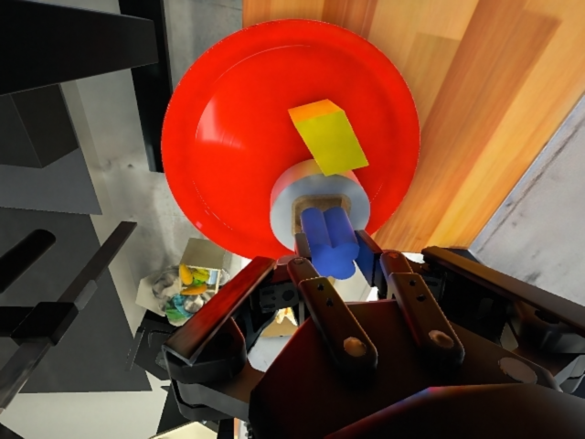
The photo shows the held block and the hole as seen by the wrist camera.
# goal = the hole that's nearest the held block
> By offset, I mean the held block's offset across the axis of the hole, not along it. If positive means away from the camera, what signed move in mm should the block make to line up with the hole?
-3.7 mm
